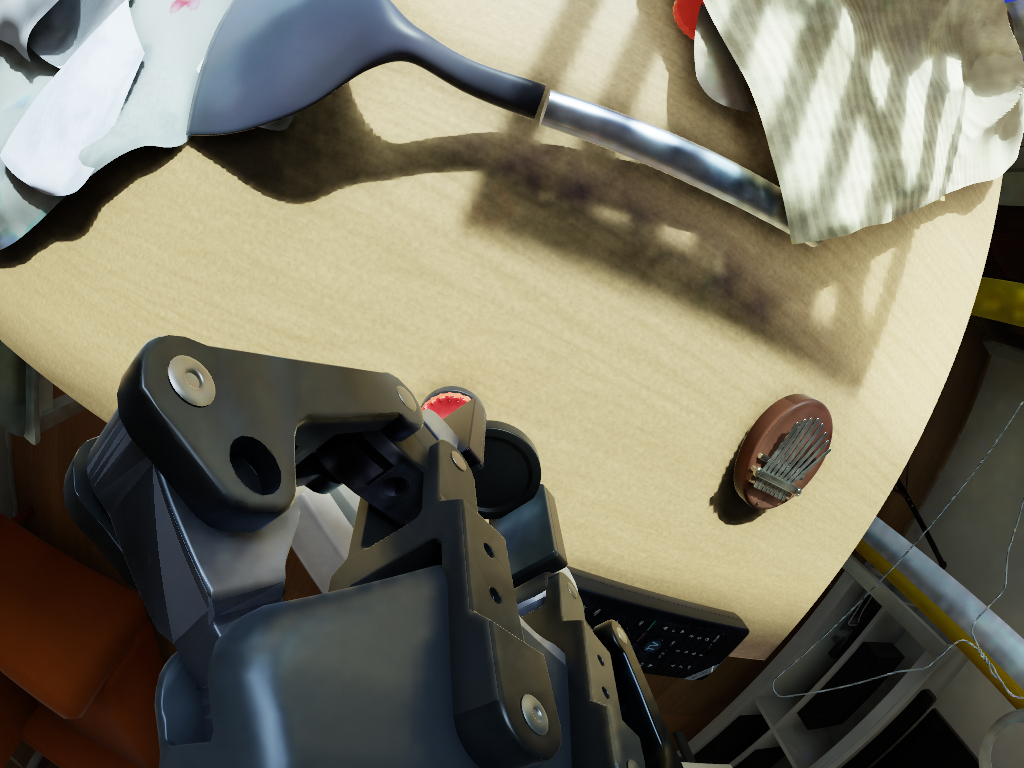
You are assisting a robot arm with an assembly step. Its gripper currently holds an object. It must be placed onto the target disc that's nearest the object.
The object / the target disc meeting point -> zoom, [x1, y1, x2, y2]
[320, 270, 610, 560]
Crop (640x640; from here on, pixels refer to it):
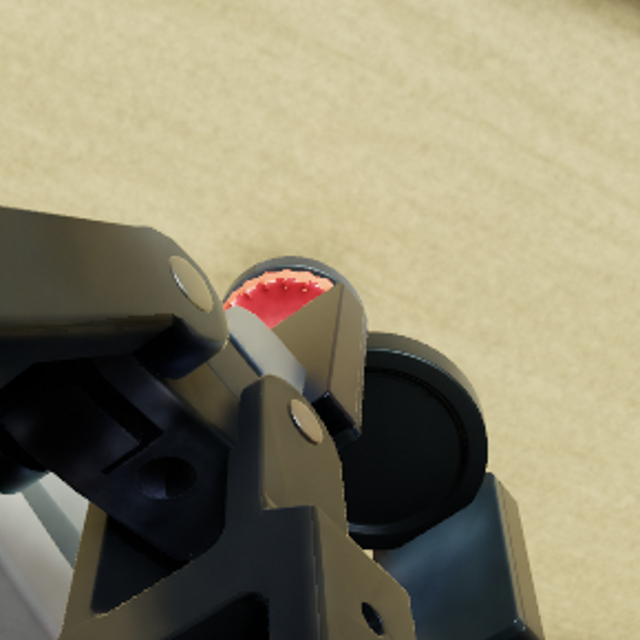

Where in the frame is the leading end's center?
(373, 434)

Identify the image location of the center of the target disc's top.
(288, 354)

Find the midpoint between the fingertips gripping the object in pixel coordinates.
(371, 434)

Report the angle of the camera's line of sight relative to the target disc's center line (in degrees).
22

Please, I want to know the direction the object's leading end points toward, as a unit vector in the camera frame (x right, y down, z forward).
[-0.02, -0.28, 0.96]

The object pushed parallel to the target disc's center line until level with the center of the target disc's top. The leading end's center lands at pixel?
(362, 307)

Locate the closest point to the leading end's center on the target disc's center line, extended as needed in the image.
(273, 495)

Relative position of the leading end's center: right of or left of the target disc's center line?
Right

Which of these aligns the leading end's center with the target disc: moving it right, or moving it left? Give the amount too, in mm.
14.4 mm left

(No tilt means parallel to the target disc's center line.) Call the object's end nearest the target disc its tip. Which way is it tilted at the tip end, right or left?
right

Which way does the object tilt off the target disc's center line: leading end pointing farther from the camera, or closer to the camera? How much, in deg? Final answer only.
1° closer

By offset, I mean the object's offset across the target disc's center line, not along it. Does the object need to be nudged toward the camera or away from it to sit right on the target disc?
Away from it

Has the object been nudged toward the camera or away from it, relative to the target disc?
Toward it
